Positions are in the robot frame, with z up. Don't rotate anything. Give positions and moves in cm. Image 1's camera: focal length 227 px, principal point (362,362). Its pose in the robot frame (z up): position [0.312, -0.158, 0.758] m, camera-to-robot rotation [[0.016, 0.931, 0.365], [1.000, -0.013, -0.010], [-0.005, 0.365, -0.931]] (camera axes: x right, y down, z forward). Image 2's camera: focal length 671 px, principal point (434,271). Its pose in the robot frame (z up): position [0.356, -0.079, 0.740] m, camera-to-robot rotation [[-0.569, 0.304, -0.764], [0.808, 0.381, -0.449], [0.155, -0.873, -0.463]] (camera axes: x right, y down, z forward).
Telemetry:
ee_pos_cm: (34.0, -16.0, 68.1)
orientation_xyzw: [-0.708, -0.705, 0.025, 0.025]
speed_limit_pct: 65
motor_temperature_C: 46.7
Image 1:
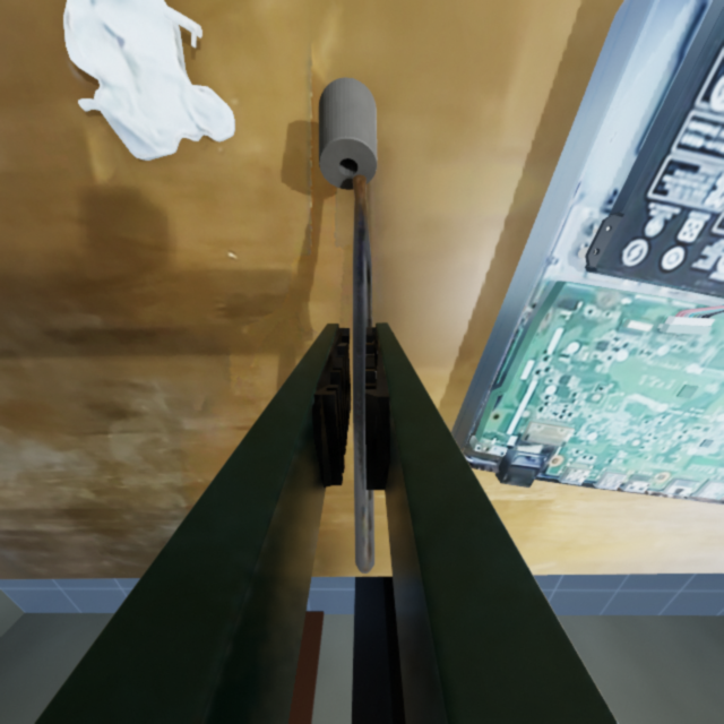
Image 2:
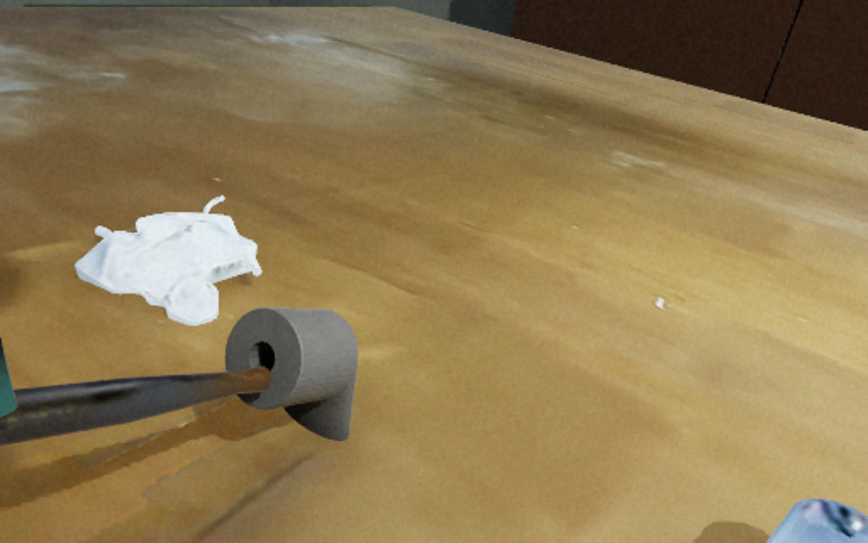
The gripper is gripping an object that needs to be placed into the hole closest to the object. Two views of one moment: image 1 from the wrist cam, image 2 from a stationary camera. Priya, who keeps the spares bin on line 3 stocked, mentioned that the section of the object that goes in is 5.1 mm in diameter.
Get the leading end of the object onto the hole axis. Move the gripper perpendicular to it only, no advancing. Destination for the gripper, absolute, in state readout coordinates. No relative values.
(33.9, -16.4, 68.3)
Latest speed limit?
65%
